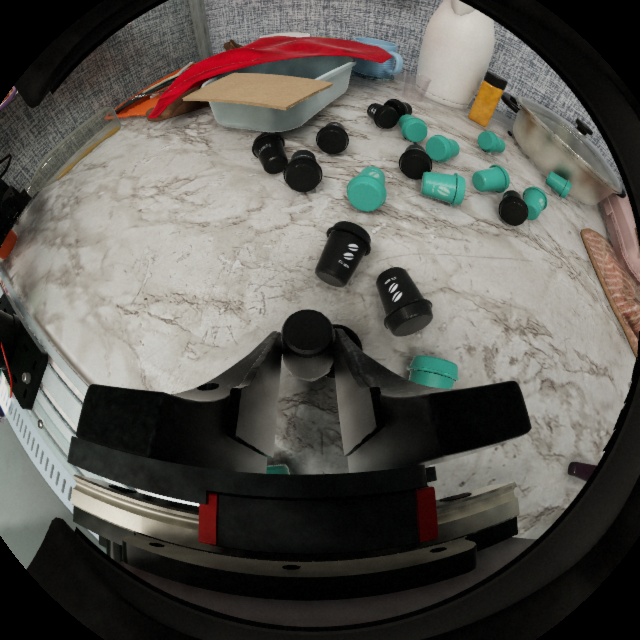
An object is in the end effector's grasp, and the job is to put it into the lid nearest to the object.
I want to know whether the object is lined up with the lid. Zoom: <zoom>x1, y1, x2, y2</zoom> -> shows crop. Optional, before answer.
<zoom>230, 280, 390, 440</zoom>
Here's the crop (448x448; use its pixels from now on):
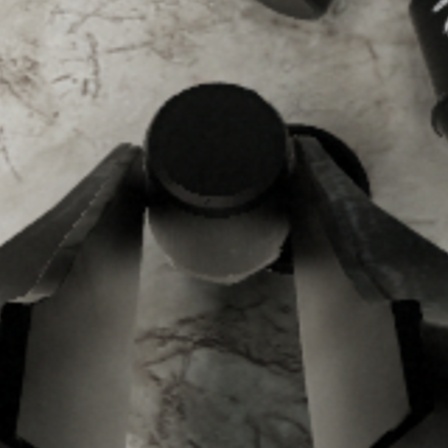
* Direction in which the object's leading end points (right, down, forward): [-0.02, 0.44, 0.90]
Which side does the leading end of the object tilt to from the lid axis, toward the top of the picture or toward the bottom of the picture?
Down
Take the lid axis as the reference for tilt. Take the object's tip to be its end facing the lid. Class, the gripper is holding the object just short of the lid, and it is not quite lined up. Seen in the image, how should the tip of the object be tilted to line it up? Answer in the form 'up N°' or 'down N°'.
up 6°
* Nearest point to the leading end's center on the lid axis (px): (298, 187)
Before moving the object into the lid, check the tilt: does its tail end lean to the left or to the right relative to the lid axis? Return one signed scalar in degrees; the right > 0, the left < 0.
0
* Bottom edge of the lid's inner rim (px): (296, 265)
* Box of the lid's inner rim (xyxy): [225, 131, 362, 264]
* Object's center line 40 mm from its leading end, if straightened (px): (217, 166)
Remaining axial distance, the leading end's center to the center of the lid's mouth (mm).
Hard to tell when looking along the axis: roughly 0 to 14 mm. A look from the side would help.
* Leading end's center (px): (220, 217)
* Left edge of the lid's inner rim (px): (225, 195)
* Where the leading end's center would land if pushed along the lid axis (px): (221, 224)
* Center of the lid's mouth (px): (295, 196)
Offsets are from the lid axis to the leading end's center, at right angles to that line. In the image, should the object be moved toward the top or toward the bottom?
Top
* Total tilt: 6 degrees
